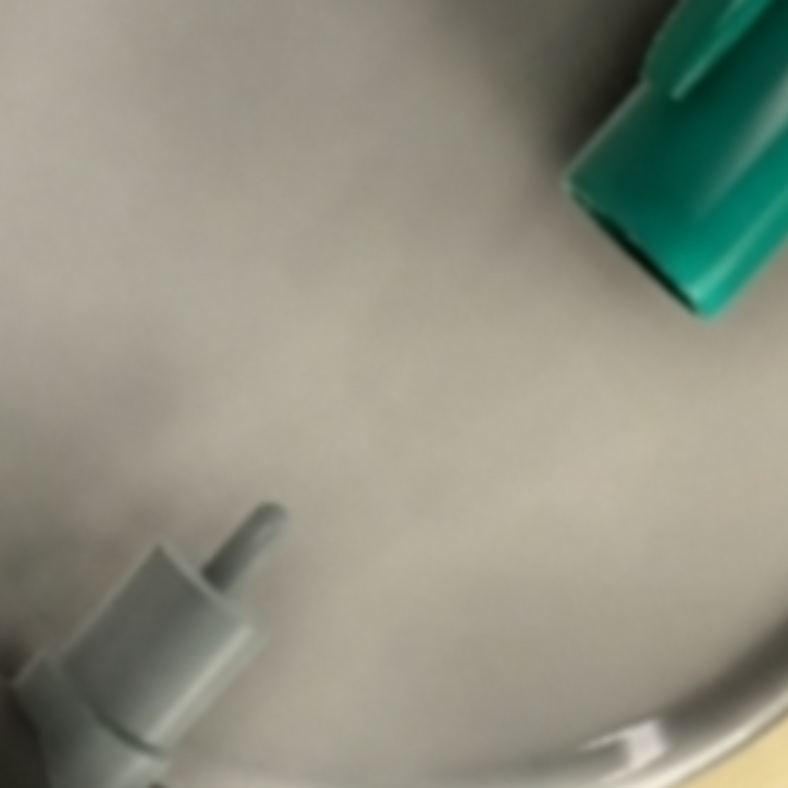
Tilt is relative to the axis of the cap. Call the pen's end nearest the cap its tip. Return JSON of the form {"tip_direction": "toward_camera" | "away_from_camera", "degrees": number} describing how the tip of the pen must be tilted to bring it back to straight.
{"tip_direction": "toward_camera", "degrees": 10}
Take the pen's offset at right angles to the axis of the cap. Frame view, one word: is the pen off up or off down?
up
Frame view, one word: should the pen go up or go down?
down
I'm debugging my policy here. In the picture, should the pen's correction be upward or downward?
Downward
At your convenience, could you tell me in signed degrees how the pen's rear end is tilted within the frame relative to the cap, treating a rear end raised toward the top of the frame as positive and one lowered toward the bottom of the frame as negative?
-4°
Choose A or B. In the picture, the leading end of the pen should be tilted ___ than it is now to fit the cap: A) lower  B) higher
A
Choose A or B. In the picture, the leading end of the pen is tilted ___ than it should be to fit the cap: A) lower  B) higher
B
